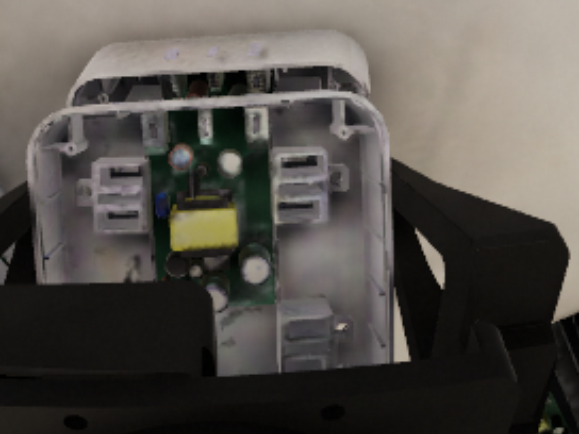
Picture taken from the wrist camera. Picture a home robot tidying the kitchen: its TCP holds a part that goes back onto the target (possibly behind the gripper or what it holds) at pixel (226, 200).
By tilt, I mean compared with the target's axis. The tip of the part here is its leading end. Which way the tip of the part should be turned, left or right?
It should be turned to the right.
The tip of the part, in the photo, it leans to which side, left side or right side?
left
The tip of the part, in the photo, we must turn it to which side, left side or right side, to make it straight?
right
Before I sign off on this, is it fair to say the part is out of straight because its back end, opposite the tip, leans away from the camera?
No
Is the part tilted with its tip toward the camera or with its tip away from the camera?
It's tilted 27° with its tip away from the camera.
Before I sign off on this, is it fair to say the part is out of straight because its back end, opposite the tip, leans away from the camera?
No
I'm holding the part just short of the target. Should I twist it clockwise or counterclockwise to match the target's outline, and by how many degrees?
Counterclockwise, 2 degrees.
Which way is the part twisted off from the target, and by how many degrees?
Clockwise, 2°
